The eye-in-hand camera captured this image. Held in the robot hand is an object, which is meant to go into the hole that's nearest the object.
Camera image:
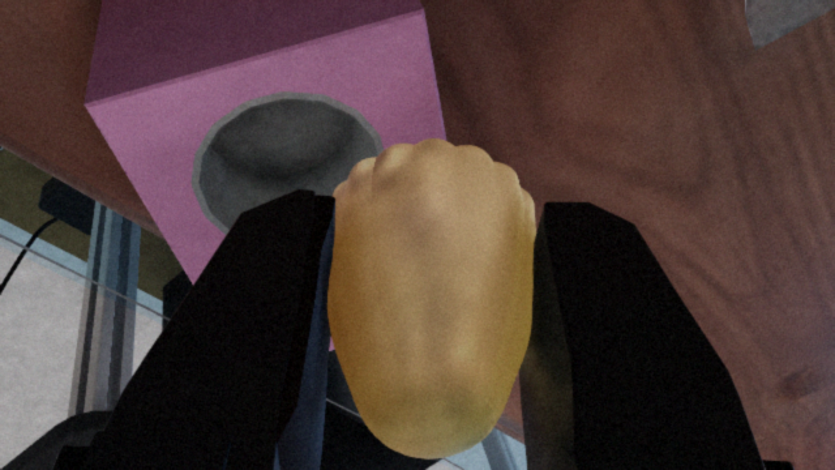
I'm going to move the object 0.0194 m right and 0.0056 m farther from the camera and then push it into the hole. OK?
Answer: No. That move goes the wrong way. Tilt the object's rear end 14.1 deg right and 5.9 deg farther from the camera, pivoting on its leading end. Shift the object 0.0194 m left and 0.0056 m farther from the camera. Then push it straight in.
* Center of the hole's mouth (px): (291, 177)
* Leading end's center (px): (429, 225)
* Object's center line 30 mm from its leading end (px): (428, 386)
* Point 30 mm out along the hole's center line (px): (314, 298)
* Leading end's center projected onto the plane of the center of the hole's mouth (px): (389, 124)
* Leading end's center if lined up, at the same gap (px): (312, 286)
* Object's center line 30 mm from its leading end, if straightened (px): (493, 390)
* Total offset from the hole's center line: 0.0202 m
